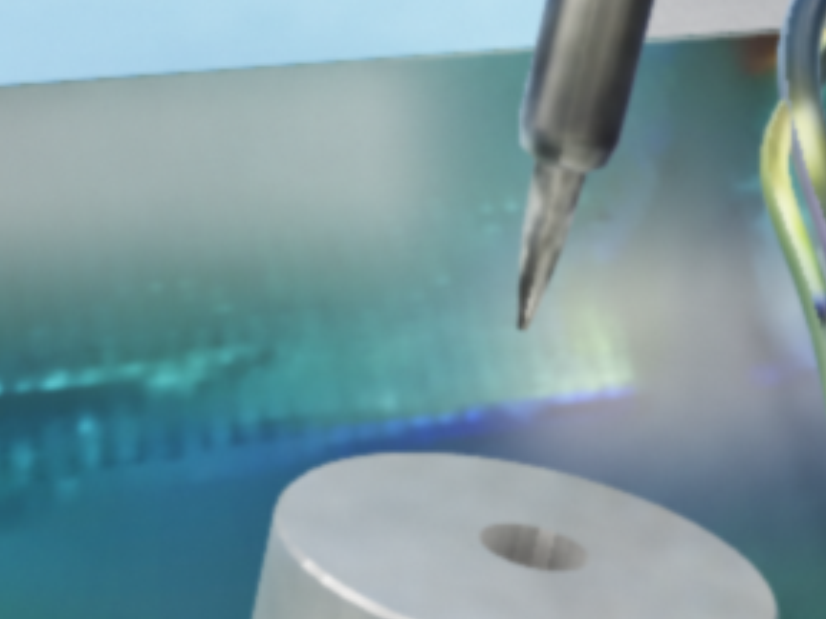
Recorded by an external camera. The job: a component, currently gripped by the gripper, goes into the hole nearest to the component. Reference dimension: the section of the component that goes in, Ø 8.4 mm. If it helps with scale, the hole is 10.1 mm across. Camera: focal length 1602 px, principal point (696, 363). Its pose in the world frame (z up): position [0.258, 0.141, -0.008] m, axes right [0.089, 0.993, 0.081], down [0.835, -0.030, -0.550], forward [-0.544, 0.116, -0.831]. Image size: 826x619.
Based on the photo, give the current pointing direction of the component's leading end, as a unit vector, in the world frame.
[0.66, -0.25, -0.71]

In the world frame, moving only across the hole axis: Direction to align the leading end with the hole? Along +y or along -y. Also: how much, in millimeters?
+y, 5.7 mm

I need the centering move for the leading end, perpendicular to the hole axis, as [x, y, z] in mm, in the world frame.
[-1.8, 5.7, -3.6]

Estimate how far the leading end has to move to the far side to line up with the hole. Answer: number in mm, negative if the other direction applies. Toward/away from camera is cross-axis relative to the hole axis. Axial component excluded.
+4.3

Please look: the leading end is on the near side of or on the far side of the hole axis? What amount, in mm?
near side, 4.3 mm

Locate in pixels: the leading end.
(522, 329)

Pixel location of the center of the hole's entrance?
(534, 546)

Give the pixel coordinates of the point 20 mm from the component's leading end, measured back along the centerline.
(577, 96)

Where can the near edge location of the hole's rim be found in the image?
(530, 567)

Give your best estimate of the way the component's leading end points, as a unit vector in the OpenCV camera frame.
[-0.25, 0.95, 0.20]

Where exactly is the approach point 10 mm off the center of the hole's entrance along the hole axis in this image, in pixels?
(560, 443)

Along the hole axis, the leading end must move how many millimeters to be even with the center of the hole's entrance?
20.3 mm

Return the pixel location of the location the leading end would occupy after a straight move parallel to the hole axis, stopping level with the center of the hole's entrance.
(469, 550)

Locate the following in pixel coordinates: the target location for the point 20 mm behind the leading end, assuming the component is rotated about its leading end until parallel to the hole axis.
(577, 96)

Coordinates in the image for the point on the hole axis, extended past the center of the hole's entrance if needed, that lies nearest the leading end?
(587, 333)
